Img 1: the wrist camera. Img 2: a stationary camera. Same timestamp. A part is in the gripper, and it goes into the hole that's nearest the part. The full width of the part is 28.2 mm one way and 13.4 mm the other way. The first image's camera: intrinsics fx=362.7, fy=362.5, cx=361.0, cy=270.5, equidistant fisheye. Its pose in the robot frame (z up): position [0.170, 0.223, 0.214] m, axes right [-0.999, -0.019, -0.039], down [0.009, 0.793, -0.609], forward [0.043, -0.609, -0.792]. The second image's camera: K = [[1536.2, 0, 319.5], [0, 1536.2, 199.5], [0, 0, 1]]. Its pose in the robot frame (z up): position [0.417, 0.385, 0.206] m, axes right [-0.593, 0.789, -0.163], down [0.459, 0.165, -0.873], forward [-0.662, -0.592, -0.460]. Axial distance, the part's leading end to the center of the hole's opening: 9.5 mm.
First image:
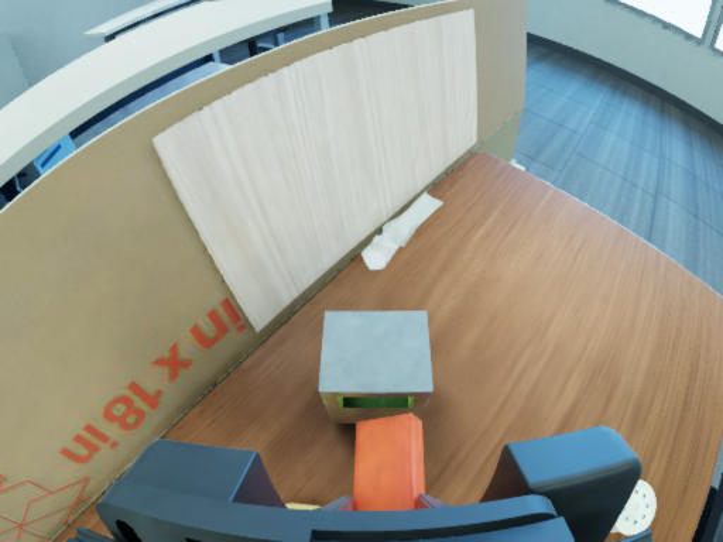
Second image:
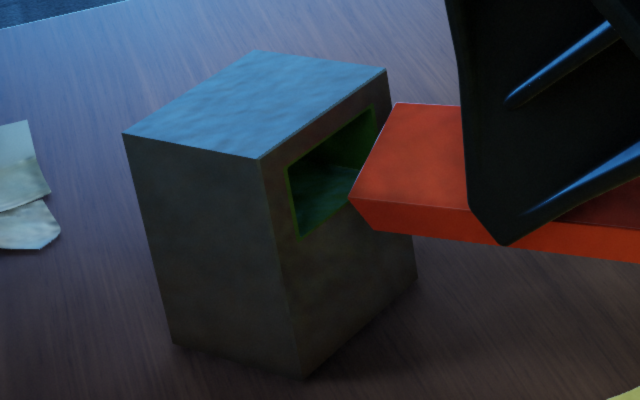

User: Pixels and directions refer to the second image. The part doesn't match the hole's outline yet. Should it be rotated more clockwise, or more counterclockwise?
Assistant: It should be rotated more clockwise.
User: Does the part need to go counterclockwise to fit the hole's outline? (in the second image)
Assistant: No
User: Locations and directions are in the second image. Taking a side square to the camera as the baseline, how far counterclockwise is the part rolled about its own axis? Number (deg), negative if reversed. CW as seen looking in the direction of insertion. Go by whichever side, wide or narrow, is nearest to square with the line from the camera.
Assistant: -33
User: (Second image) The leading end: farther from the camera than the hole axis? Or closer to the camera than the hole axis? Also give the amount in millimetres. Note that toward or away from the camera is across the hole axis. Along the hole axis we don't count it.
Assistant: Farther, 5.4 mm
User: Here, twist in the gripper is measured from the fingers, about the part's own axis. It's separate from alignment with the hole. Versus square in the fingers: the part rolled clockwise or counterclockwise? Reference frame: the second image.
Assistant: Counterclockwise
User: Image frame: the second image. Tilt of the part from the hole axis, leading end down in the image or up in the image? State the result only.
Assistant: Down
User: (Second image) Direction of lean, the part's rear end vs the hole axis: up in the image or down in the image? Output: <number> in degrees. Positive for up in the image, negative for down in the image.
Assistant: 4
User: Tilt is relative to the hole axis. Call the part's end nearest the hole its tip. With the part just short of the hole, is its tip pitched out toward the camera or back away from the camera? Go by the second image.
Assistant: Back away from the camera
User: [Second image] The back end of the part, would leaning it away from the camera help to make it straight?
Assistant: Yes
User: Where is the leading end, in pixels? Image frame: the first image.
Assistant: (389, 421)
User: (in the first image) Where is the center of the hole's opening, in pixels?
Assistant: (375, 402)
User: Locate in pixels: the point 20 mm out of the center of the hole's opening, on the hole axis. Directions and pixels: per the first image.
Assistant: (375, 443)
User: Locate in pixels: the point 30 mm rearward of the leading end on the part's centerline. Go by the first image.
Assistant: (389, 483)
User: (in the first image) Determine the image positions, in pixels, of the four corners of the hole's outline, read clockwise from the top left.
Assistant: (339, 396), (411, 396), (408, 407), (342, 407)
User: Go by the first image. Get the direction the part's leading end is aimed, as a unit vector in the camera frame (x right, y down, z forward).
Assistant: [0.03, -0.73, 0.68]
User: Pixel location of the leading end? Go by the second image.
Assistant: (384, 165)
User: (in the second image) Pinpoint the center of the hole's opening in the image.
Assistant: (336, 171)
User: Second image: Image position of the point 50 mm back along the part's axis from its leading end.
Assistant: (568, 182)
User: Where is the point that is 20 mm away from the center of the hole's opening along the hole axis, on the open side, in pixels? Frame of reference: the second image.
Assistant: (405, 185)
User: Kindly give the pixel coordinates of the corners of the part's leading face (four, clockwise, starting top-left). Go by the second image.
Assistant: (395, 101), (420, 135), (372, 230), (345, 197)
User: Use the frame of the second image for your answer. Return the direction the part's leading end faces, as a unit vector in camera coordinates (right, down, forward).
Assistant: [-0.76, -0.09, 0.64]
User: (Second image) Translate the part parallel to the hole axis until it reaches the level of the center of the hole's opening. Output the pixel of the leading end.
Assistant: (351, 159)
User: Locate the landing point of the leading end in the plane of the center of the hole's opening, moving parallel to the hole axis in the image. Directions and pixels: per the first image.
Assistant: (389, 402)
